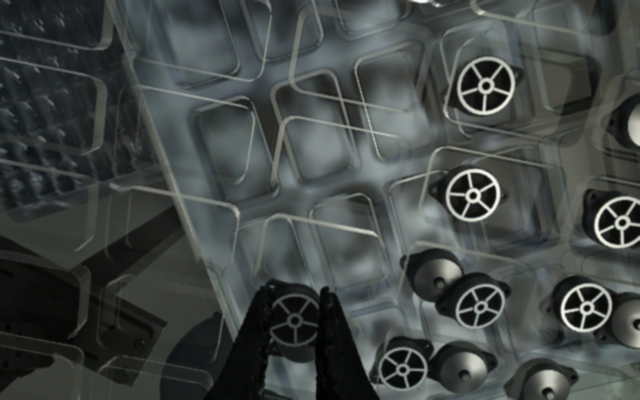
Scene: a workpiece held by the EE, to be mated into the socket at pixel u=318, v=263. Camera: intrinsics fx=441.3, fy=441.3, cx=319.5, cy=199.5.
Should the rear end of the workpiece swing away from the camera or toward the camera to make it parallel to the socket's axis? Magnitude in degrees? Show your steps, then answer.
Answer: Leading end at [294, 311]
10 mm back along its center line: [295, 325]
If it were straight, that would be at [291, 326]
The difference has a component of 1.3 px toward the camera
At about 3.07 px/mm, that's 1.3 / 3.07 = 0.4 mm
Its rear end leans asin(0.4 / 10) = 2° that way, so its leading end points away from the camera
Final answer: away, 2°
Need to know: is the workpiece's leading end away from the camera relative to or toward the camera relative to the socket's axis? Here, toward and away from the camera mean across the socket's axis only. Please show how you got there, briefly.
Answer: Leading end at [294, 311], socket at [318, 263]
Gap along the axis ≈ 8.7 mm
Pushed straight in, it lands at [296, 299]
Its miss has a component of 38.7 px away from the camera
Scale that way ≈ 2.79 px/mm
Offset = 38.7 / 2.79 = 13.9 mm
Final answer: away
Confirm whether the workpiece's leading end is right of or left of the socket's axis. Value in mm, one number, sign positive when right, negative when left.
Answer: -5.7
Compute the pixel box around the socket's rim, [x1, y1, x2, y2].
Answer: [250, 213, 389, 311]
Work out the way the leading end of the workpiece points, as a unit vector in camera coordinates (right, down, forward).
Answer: [-0.08, -0.18, 0.98]
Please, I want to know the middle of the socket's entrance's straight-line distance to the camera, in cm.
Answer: 14.9 cm
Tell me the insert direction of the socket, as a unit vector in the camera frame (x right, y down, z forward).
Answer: [0.03, -0.21, 0.98]
